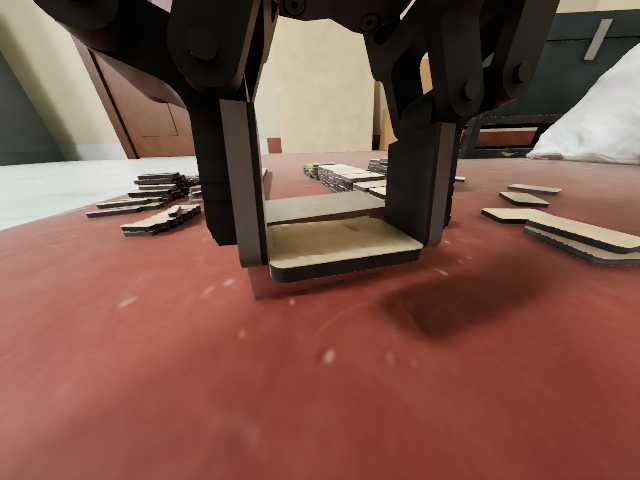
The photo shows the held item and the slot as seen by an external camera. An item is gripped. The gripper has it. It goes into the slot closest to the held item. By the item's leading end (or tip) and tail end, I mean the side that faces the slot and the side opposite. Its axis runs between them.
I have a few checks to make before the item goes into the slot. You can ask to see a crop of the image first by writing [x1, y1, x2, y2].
[210, 110, 440, 340]
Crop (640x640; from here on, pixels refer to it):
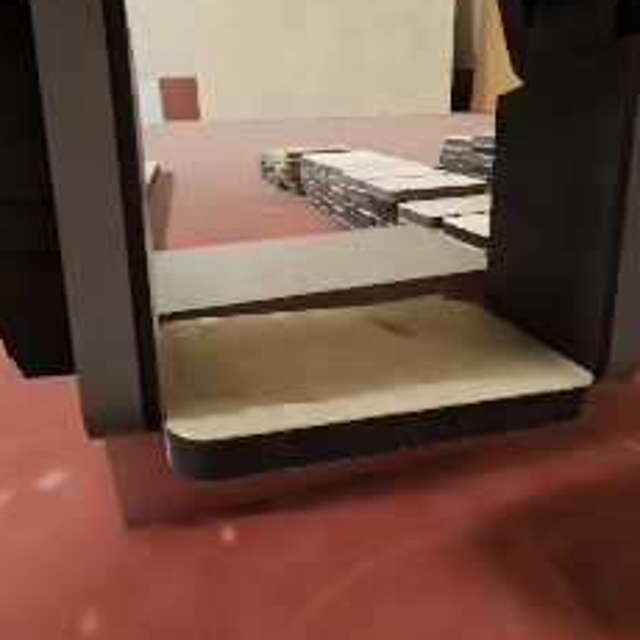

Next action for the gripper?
Twist the item 4 degrees counterclockwise, as seen from its tail end. Shift the item 4.7 mm toward the bottom of the picture. Then guide it straight in.

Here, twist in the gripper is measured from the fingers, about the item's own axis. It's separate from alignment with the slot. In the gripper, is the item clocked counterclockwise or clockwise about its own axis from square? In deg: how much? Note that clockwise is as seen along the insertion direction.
0 degrees

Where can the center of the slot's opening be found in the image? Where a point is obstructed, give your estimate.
[306, 333]

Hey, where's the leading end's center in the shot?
[321, 324]

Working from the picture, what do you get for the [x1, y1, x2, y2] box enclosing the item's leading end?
[159, 298, 459, 354]

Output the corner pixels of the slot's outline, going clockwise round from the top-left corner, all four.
[144, 337], [443, 293], [439, 330], [152, 379]

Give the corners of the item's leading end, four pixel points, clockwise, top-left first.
[159, 321], [459, 298], [454, 326], [162, 354]

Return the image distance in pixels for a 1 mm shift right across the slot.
5.9

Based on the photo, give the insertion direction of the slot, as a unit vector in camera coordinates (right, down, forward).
[-0.31, -0.43, 0.85]

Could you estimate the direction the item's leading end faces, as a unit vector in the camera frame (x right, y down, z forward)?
[-0.31, -0.43, 0.85]

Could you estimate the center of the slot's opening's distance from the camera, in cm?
8.4 cm

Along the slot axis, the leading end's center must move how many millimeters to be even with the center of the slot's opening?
7.5 mm

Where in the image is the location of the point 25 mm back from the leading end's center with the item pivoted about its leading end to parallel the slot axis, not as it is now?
[401, 412]

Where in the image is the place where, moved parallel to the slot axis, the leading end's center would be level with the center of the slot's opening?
[305, 306]
